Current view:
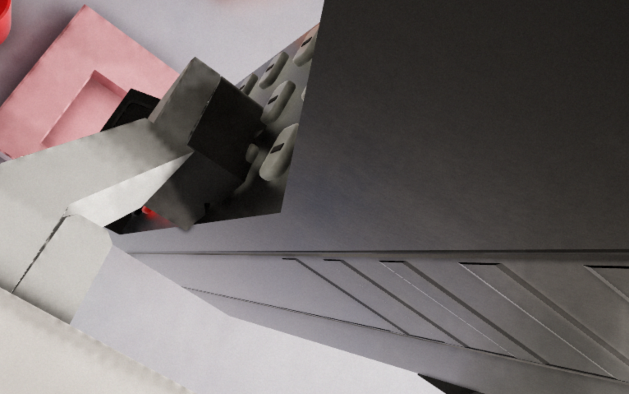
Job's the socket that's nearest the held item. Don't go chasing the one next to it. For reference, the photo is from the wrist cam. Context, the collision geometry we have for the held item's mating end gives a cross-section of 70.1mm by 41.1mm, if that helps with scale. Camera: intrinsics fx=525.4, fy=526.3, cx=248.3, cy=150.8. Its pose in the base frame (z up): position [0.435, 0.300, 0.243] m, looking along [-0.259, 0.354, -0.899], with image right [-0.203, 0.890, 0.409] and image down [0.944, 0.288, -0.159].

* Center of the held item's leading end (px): (176, 210)
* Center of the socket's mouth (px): (134, 150)
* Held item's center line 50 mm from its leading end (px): (229, 196)
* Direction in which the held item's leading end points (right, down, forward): [-0.39, 0.17, 0.90]
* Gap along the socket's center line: 68.7 mm
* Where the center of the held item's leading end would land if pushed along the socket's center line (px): (133, 219)
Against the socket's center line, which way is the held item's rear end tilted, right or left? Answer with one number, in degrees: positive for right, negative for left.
-1.0
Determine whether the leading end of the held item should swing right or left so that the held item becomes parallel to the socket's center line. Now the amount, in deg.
Left, 1.0 degrees
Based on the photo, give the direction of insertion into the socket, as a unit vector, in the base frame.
[0.00, 0.00, -1.00]
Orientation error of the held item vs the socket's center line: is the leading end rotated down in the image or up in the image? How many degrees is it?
Down, 0.8 degrees
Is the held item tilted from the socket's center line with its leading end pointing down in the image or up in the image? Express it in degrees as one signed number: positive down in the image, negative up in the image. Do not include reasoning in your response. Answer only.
0.8
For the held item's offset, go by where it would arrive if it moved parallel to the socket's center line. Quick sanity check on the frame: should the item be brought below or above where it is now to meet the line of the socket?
Above
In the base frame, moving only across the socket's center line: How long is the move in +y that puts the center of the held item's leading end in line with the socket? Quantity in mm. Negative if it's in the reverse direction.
-8.0
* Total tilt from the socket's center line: 1.2 degrees
